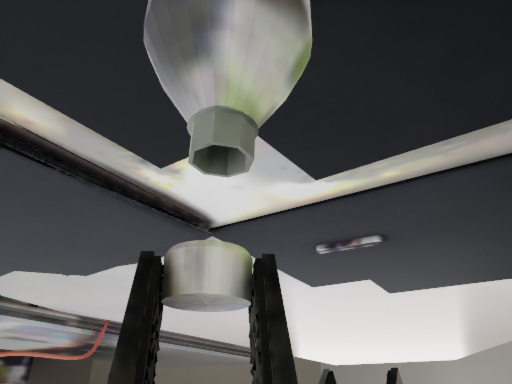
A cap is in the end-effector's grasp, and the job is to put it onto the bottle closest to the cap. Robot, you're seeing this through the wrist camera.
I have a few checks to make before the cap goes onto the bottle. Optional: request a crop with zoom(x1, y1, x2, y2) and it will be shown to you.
zoom(120, 50, 390, 320)
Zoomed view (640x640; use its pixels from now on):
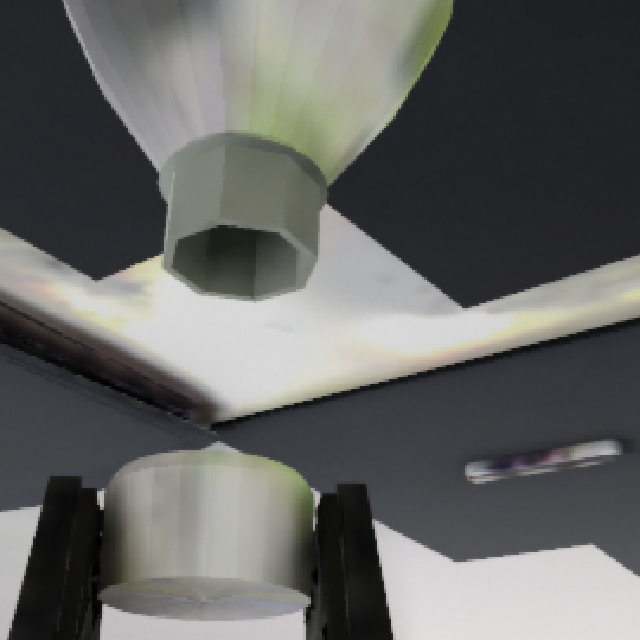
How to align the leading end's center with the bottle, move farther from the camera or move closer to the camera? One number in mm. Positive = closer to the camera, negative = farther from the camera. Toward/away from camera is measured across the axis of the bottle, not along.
7.8
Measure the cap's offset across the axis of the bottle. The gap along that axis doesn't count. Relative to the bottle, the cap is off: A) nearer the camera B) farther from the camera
B
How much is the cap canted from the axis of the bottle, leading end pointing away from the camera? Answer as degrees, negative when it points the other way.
-1
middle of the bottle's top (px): (239, 263)
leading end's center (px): (211, 482)
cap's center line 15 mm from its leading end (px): (205, 590)
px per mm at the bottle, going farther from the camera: 3.6
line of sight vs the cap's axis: 72°
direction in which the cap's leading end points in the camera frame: [0.00, -0.90, 0.44]
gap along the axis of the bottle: 31.2 mm
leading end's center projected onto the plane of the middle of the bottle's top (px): (225, 288)
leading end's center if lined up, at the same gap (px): (226, 463)
